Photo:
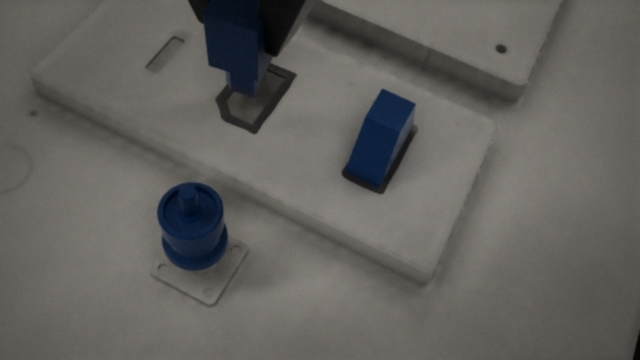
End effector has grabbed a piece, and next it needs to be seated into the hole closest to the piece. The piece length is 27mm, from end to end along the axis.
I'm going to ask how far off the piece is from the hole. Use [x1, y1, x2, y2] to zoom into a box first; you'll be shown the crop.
[140, 0, 390, 250]
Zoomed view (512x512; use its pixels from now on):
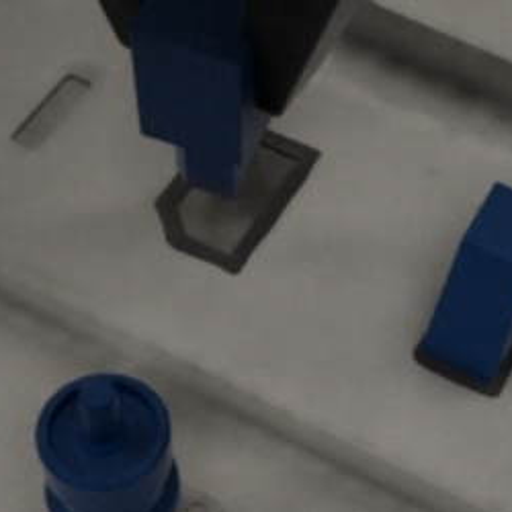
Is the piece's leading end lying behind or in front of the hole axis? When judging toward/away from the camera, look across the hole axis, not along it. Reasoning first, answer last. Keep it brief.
Leading end at (227, 137), hole at (232, 190)
Gap along the axis ≈ 13.3 mm
Pushed straight in, it lands at (227, 206)
Its miss has a component of 16.0 px toward the viewer
Scale that way ≈ 6.1 px/mm
Offset = 16.0 / 6.1 = 2.6 mm
So: in front
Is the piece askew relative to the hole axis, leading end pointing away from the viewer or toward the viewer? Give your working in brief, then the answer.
If it were straight, the piece would be seen about 41° from end-on
It's seen about 38° from end-on
Its top leans 41 - 38 = 3° toward the viewer, so its leading end points away from the viewer
So: away
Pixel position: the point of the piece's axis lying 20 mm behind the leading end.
(224, 20)
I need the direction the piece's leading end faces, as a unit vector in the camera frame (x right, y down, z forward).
[-0.08, 0.47, 0.88]
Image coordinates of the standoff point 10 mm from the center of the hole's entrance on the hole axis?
(231, 139)
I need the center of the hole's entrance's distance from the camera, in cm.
17.0 cm
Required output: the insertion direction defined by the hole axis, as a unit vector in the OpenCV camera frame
[-0.09, 0.51, 0.85]
